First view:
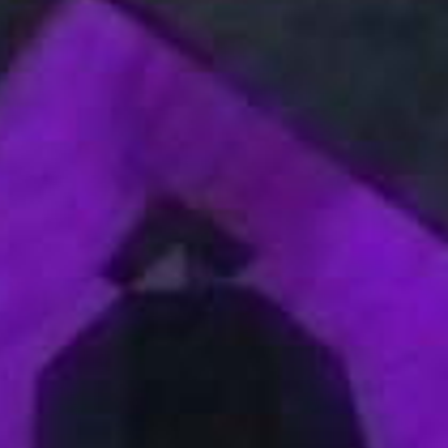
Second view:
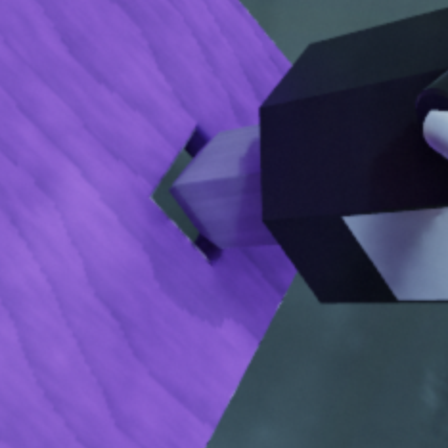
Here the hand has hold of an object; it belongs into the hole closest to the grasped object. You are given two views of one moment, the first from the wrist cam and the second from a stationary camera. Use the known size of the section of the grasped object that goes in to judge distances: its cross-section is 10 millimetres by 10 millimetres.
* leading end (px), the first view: x=179, y=284
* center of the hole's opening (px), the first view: x=177, y=262
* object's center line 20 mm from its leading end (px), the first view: x=189, y=392
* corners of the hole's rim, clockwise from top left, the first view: x=166, y=190, x=258, y=252, x=187, y=331, x=96, y=273
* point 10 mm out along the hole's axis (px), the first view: x=182, y=314
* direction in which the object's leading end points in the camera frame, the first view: [-0.11, -0.43, 0.90]
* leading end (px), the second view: x=198, y=192
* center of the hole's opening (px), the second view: x=205, y=192
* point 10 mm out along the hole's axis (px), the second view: x=259, y=185
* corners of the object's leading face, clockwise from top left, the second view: x=198, y=145, x=233, y=194, x=199, y=240, x=162, y=189
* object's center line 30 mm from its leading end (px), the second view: x=393, y=166
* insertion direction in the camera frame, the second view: [-0.63, 0.22, 0.74]
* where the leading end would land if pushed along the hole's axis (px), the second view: x=193, y=193
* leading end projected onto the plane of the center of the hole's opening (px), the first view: x=179, y=279
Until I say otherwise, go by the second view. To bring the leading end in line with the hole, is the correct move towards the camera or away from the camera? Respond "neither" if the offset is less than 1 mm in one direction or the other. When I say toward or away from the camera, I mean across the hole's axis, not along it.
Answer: away
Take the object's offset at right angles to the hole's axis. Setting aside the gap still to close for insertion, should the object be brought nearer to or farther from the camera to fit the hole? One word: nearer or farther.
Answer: farther
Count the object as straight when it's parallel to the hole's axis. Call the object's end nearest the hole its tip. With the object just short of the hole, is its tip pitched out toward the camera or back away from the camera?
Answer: Out toward the camera
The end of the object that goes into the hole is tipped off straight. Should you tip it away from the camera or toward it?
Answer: away
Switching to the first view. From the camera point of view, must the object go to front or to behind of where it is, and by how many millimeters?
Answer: To front, 2 mm
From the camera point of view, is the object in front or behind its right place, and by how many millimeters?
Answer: Behind, 2 mm
